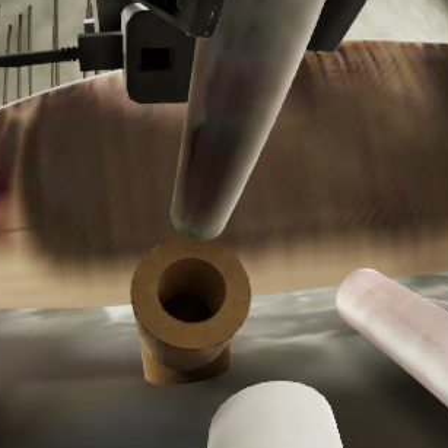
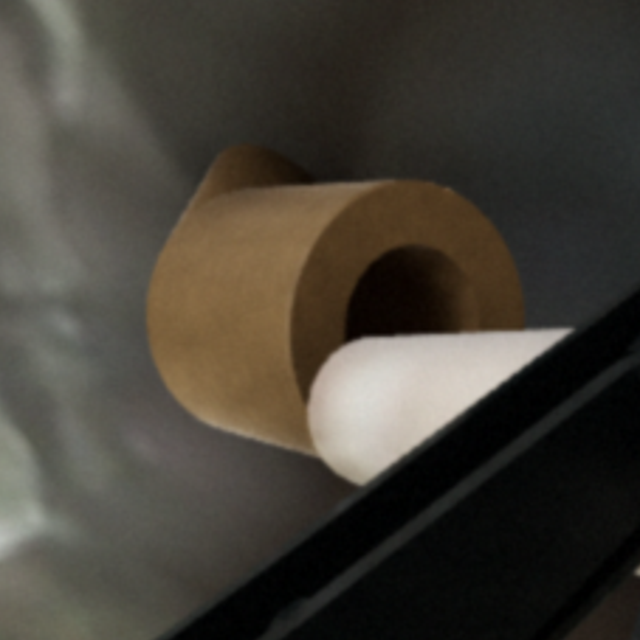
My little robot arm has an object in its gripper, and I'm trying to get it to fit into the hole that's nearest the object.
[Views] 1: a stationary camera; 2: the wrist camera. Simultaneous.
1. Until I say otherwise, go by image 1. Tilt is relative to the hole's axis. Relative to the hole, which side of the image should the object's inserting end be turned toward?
Right
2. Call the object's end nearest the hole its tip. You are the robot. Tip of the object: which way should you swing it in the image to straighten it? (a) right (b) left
a
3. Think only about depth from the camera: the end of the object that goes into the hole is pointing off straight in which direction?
Toward the camera
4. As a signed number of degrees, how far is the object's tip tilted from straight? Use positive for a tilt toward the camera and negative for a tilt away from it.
+4.9°
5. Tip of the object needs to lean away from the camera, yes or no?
Yes
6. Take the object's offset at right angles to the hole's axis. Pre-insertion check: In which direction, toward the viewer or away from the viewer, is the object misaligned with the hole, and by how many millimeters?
Away from the viewer, 14 mm
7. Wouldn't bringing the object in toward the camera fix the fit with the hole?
Yes
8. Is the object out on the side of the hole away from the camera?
Yes
